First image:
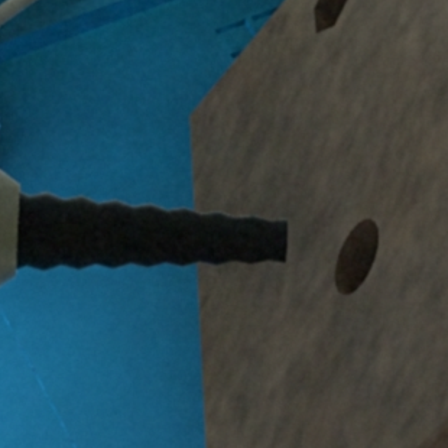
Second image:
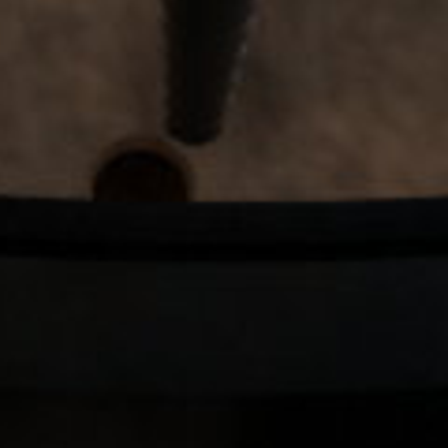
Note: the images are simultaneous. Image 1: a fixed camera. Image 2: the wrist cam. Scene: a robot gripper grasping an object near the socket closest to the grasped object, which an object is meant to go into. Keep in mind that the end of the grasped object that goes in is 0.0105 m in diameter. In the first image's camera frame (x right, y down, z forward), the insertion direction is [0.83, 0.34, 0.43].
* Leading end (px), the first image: (286, 241)
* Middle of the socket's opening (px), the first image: (356, 257)
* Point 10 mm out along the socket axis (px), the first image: (296, 233)
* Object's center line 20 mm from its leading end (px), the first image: (145, 235)
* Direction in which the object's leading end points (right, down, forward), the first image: [1.00, 0.04, 0.09]
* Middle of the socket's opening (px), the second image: (141, 185)
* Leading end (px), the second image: (194, 120)
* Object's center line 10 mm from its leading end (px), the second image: (200, 70)
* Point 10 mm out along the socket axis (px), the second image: (141, 182)
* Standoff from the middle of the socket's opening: 7 mm
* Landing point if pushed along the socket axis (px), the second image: (191, 125)
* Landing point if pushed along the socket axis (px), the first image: (328, 257)
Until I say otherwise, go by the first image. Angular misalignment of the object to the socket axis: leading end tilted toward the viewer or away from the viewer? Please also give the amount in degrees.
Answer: Toward, 21 degrees
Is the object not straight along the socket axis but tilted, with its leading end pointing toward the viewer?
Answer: Yes
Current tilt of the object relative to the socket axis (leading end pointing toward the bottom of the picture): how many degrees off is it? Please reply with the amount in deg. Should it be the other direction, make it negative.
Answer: -19
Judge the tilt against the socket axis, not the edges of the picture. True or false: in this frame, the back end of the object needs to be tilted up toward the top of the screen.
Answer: True
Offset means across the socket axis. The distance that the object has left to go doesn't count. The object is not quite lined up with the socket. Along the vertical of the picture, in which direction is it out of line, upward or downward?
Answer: Downward
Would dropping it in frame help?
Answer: No
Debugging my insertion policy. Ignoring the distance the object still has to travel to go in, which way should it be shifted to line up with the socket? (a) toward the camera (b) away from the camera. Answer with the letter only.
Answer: a
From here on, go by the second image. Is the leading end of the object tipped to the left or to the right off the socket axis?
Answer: Left
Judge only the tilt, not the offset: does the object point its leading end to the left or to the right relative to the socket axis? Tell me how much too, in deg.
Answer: Left, 2 degrees
